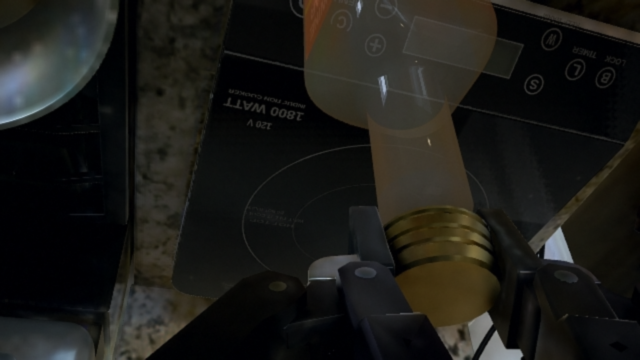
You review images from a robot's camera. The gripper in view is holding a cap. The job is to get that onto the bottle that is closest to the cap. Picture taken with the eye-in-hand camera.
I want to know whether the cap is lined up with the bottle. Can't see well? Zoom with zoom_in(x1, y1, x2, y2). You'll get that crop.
zoom_in(370, 160, 540, 330)
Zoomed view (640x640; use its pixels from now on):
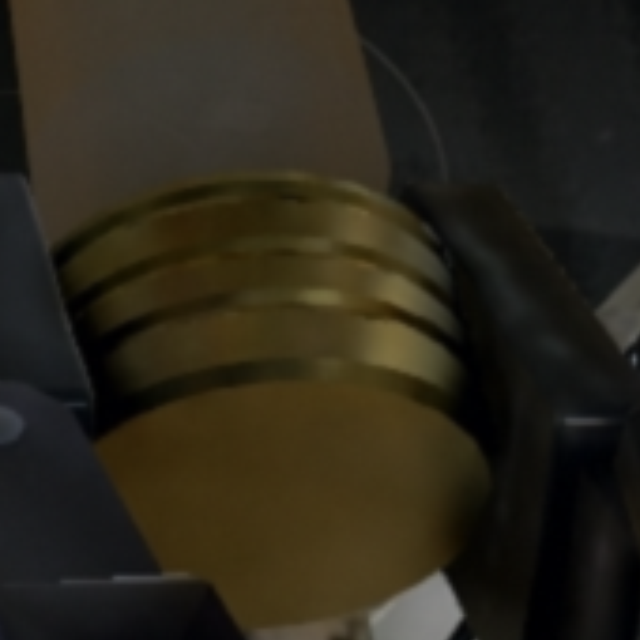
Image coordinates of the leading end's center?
(232, 315)
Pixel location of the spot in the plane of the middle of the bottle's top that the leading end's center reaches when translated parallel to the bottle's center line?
(221, 254)
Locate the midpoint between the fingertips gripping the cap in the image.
(198, 299)
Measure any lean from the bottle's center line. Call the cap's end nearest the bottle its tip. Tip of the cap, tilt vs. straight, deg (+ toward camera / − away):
-4°
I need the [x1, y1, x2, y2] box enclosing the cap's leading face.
[14, 168, 454, 442]
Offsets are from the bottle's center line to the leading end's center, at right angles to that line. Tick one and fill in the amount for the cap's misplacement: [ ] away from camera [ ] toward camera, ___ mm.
Away from camera, 7.2 mm
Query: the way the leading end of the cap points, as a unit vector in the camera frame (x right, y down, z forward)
[0.00, -0.71, 0.70]
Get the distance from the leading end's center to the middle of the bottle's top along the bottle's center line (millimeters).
5.3 mm
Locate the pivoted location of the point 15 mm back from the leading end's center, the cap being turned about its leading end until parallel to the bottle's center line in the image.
(266, 501)
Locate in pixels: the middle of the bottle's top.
(210, 195)
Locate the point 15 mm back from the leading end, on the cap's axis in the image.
(262, 493)
